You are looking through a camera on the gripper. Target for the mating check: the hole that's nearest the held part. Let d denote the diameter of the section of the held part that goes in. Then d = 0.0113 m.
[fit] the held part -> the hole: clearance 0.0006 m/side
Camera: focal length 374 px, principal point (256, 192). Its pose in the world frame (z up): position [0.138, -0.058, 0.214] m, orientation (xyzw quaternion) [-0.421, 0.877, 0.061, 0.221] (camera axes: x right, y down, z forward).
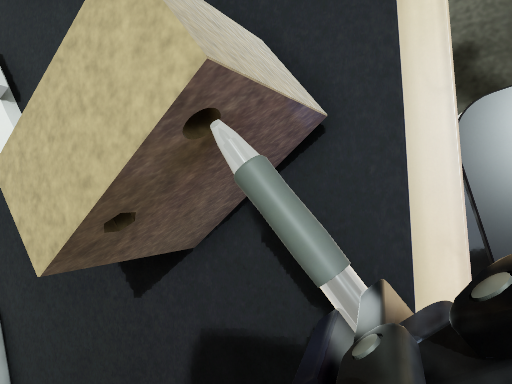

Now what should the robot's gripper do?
Swing the held part's rear end 6° to the near side, pivoting on its leading end. Shift the held part 3.2 mm left and 3.2 mm to the near side. Then guide it straight in.

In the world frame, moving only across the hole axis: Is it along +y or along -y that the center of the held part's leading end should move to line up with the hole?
+y

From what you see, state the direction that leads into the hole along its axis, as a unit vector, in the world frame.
[1.00, 0.00, 0.00]

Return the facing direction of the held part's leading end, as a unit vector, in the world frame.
[0.99, 0.00, 0.10]

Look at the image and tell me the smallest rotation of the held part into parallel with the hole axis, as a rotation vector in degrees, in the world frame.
[0, 6, 0]
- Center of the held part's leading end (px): (215, 123)
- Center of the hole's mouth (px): (202, 124)
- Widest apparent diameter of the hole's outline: 44 px
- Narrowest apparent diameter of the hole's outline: 24 px
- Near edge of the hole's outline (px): (194, 113)
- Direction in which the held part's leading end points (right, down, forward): [-0.59, -0.77, 0.24]
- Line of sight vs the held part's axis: 64°

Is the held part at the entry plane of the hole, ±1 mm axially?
Yes
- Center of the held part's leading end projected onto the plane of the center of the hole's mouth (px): (214, 122)
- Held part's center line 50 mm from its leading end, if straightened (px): (315, 263)
